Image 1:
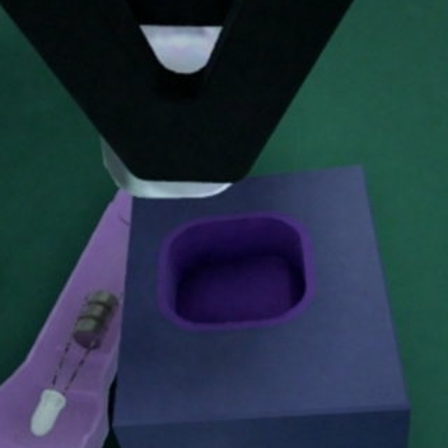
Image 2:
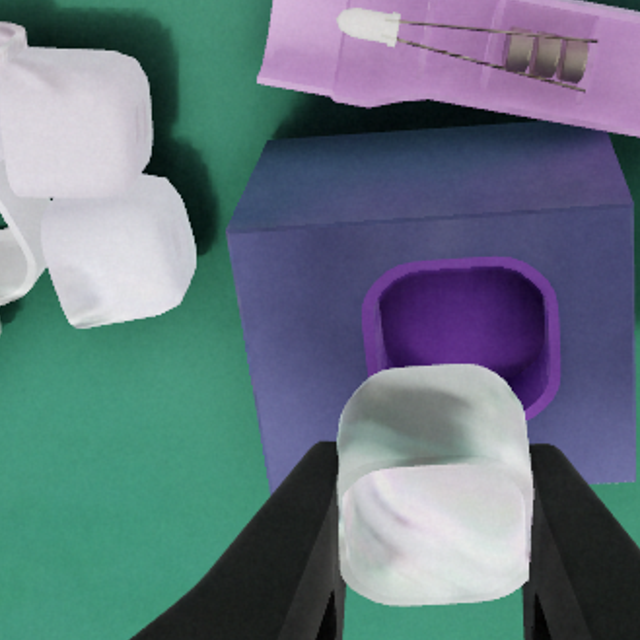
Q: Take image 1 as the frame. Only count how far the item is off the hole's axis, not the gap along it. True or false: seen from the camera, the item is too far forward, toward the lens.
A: True

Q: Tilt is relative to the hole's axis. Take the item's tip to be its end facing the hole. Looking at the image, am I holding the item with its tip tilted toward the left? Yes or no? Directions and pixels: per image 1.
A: Yes

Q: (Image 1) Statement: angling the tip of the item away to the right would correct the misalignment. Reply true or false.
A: true

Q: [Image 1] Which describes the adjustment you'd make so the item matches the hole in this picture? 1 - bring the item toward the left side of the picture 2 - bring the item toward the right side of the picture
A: 2

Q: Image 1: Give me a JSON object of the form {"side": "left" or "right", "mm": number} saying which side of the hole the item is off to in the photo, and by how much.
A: {"side": "left", "mm": 6.0}

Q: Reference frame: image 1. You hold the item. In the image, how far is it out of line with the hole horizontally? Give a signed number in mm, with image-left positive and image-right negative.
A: +6.0 mm
